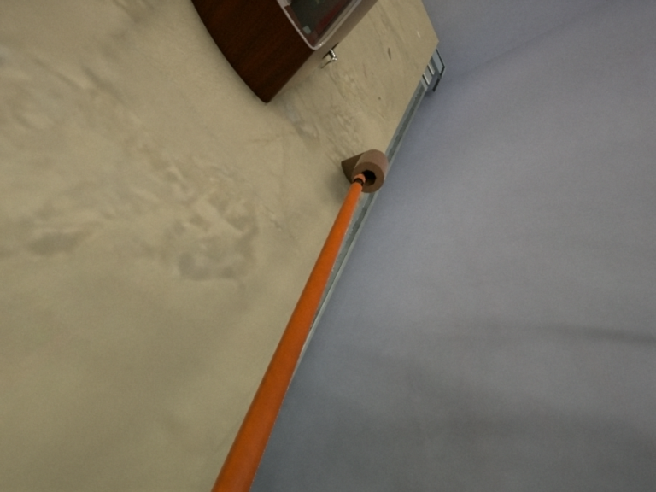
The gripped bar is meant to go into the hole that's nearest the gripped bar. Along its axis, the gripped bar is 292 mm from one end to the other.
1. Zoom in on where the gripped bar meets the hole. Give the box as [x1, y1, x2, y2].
[310, 130, 410, 230]
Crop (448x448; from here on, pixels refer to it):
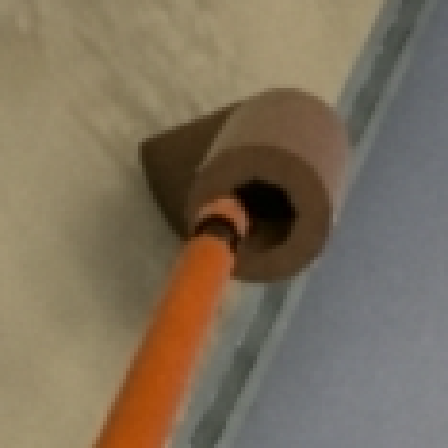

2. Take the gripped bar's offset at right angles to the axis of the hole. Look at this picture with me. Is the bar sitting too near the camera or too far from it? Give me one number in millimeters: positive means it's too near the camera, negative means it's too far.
+3.5 mm

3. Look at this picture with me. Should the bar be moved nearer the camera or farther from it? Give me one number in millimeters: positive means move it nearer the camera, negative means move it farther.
-3.5 mm

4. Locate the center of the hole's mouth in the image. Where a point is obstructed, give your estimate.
(257, 216)

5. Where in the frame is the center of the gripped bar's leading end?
(228, 208)

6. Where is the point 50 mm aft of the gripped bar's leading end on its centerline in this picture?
(180, 326)

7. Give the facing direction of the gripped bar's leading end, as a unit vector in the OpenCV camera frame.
[0.25, -0.57, 0.78]

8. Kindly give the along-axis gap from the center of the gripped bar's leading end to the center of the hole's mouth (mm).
10.8 mm

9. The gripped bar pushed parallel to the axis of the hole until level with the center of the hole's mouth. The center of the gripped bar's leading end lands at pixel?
(238, 188)
